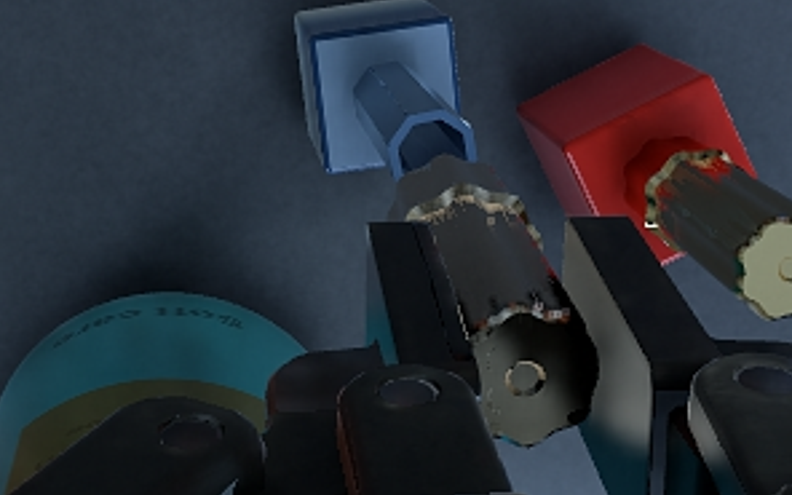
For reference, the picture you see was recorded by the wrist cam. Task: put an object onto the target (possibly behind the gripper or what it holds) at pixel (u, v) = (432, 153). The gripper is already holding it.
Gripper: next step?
Tilt the object's tail end 4.5° up in the image, pivoting on its leading end. Shift the object 1 mm right and 4 mm up in the image. Then guide it straight on.
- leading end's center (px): (449, 213)
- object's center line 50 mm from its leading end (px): (519, 366)
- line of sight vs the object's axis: 20.4°
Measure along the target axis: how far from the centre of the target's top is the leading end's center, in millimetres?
Can't tell exactly from nearly end-on: about 9 to 33 mm. A side view would help.
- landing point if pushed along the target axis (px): (424, 178)
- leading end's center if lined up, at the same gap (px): (457, 186)
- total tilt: 4.6°
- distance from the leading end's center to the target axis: 4 mm
